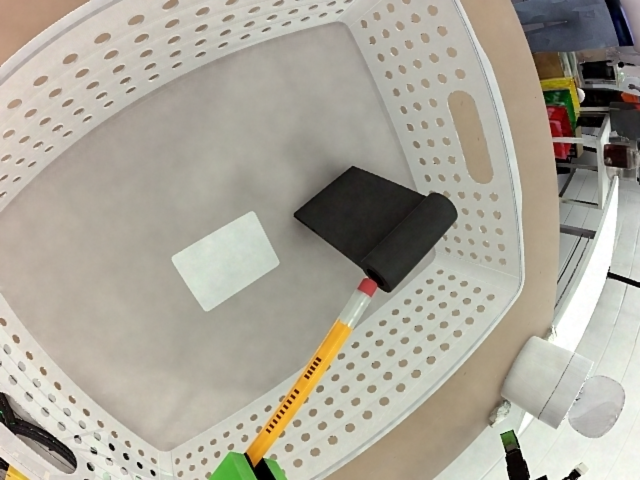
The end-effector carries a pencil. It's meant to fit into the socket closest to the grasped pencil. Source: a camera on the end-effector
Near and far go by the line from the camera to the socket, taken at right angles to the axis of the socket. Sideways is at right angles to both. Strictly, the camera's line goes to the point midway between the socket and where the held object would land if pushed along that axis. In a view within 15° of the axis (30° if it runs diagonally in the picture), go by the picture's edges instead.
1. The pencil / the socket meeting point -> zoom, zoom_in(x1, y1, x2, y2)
zoom_in(310, 240, 410, 340)
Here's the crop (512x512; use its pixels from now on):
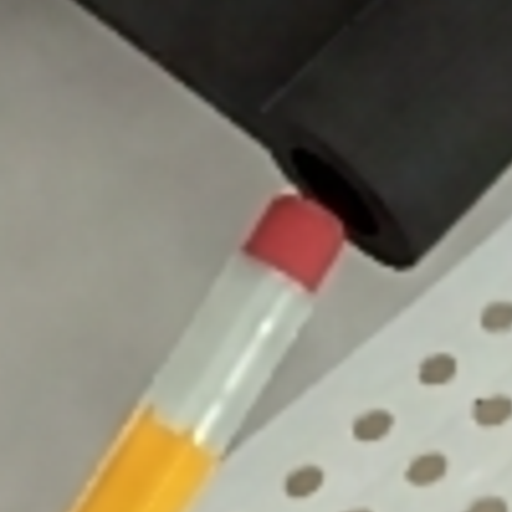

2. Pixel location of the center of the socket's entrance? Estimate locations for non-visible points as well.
[333, 192]

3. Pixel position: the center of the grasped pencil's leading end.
[315, 209]

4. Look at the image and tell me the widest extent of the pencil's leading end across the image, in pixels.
84 px

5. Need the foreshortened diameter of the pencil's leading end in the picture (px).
16 px

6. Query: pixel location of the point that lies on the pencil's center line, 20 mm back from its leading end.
[177, 433]

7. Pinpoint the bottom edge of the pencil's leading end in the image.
[352, 231]

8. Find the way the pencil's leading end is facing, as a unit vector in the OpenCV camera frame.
[0.54, -0.82, 0.21]

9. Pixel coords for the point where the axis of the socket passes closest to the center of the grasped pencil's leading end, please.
[305, 220]

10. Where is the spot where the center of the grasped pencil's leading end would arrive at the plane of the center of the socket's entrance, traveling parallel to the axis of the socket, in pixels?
[345, 180]

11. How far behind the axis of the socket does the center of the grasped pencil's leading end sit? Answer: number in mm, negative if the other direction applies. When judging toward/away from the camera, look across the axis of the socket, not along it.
-4.9

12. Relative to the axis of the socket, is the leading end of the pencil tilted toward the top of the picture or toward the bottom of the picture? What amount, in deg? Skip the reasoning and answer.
Up, 15°

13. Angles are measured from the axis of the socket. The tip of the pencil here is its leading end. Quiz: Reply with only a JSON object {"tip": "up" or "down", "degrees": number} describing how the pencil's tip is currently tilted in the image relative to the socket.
{"tip": "up", "degrees": 15}

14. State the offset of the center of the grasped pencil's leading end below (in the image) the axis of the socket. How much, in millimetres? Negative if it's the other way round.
0.0

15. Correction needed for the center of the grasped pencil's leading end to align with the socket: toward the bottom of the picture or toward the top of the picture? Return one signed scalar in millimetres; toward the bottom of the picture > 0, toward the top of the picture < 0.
0.0

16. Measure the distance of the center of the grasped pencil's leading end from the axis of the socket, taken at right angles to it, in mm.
4.9 mm
